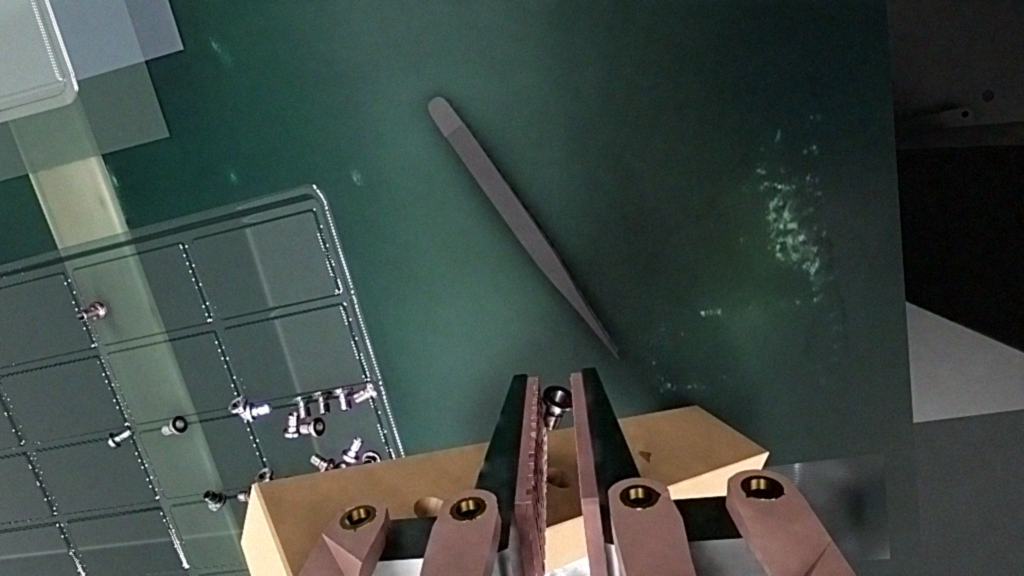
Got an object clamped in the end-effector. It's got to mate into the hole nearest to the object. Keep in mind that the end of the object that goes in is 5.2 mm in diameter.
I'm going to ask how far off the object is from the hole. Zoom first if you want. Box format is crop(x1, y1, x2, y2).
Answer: crop(440, 350, 610, 520)
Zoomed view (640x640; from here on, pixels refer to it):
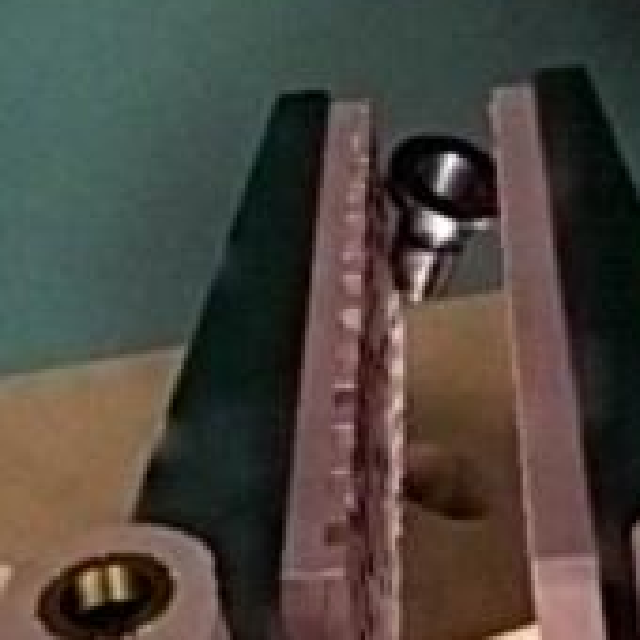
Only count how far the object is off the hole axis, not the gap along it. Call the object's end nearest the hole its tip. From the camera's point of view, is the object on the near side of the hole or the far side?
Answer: The near side.
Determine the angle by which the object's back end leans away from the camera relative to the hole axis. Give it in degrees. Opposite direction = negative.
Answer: -15
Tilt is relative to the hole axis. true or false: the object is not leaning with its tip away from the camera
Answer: false
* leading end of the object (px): (414, 276)
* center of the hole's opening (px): (443, 480)
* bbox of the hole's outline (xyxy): [387, 443, 498, 520]
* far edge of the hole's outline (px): (452, 450)
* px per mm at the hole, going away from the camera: 7.0
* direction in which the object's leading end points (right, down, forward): [-0.22, 0.84, 0.50]
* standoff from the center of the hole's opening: 18 mm
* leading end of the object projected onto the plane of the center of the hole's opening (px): (342, 478)
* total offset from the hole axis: 9 mm
